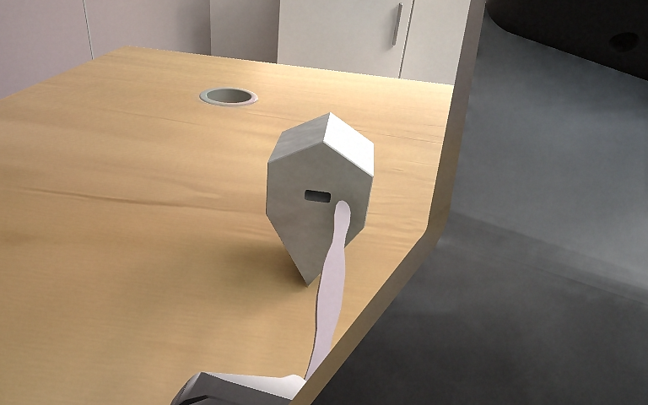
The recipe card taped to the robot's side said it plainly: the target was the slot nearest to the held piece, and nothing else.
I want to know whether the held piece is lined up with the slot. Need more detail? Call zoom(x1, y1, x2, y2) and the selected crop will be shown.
zoom(270, 160, 410, 300)
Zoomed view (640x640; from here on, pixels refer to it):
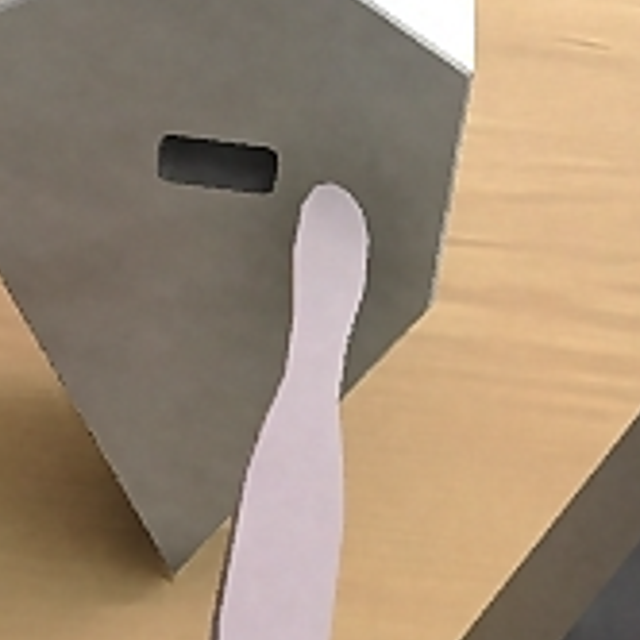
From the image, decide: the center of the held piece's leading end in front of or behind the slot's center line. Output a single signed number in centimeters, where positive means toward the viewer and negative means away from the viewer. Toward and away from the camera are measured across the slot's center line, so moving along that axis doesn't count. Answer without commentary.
0.3
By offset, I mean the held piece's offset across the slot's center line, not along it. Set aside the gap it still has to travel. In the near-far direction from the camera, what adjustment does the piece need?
Move it farther from the camera.
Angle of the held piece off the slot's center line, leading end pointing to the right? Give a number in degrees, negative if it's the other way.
1
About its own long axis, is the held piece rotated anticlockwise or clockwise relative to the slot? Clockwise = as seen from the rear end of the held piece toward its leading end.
clockwise
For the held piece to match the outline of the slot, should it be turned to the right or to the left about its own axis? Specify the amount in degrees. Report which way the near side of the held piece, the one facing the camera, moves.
left, 23°
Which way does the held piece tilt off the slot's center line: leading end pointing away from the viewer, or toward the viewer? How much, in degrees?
toward, 2°
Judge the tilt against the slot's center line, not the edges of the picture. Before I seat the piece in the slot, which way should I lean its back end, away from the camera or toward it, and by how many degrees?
Toward the camera, by 2 degrees.
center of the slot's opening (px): (217,164)
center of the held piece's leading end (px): (339,189)
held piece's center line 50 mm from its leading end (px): (290,506)
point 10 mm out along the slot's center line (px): (206,212)
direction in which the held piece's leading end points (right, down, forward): [0.12, -0.52, 0.84]
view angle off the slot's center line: 30°
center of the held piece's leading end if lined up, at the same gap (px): (210,195)
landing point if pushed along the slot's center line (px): (343,158)
